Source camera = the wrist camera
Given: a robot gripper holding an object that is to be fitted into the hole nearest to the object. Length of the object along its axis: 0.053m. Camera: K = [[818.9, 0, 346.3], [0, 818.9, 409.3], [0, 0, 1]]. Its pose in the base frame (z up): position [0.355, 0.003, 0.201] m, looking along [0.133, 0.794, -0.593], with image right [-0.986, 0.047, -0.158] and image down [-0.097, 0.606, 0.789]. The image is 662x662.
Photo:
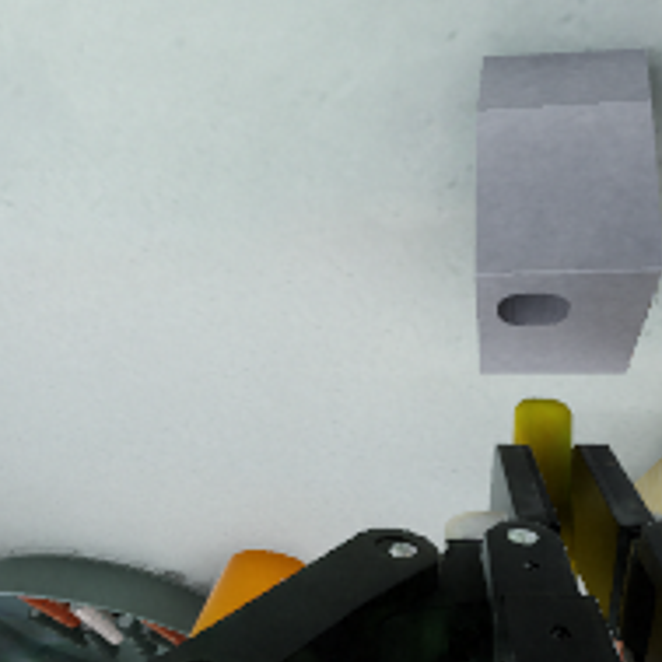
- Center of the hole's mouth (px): [532, 310]
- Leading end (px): [542, 403]
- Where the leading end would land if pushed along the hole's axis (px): [541, 298]
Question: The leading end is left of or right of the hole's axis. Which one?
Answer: Right
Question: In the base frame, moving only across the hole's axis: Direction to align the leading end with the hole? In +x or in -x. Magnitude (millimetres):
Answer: +x, 1 mm
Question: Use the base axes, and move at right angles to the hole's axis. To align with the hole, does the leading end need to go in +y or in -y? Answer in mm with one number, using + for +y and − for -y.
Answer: 6
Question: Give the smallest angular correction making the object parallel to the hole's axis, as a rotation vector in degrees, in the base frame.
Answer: [0, -1, 0]
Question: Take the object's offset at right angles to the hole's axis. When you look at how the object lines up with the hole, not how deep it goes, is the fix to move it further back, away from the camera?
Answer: Yes
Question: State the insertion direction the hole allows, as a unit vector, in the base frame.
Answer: [0.07, -0.28, -0.96]
